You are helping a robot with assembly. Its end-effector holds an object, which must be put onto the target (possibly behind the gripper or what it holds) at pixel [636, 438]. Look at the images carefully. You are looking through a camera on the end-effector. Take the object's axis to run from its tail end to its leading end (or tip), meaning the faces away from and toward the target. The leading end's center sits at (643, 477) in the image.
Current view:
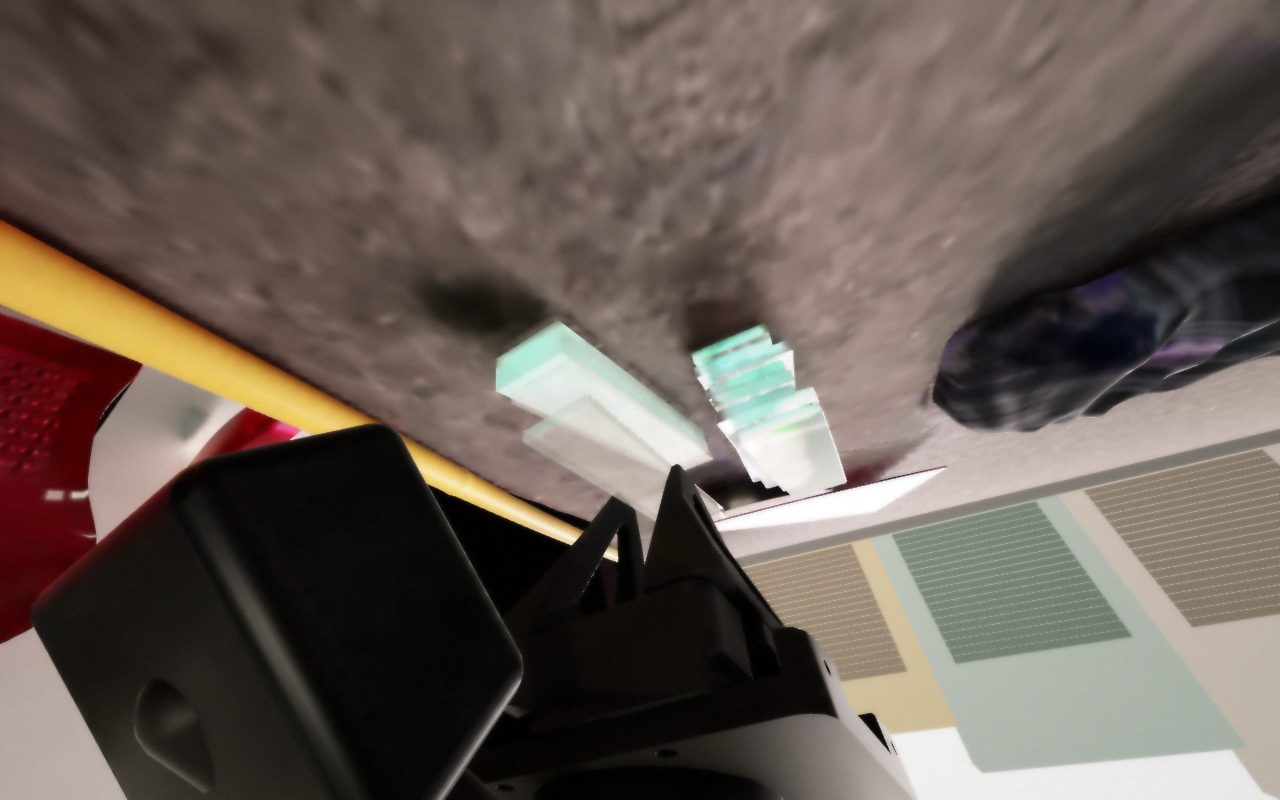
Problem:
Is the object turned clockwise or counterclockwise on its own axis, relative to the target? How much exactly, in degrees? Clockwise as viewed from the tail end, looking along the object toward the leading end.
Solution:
Clockwise, 1°

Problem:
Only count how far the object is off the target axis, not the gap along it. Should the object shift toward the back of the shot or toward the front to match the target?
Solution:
Toward the front

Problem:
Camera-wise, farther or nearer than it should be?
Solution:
Farther

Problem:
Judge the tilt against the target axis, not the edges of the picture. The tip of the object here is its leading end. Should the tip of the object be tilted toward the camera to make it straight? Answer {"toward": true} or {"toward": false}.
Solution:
{"toward": true}

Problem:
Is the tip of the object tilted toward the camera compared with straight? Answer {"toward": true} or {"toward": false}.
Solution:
{"toward": false}

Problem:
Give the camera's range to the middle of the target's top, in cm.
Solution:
17.2 cm

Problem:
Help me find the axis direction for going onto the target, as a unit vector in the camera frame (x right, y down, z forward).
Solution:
[-0.17, -0.84, 0.51]

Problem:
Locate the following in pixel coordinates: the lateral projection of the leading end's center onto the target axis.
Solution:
(642, 470)

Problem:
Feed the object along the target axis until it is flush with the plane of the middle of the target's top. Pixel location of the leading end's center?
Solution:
(638, 446)
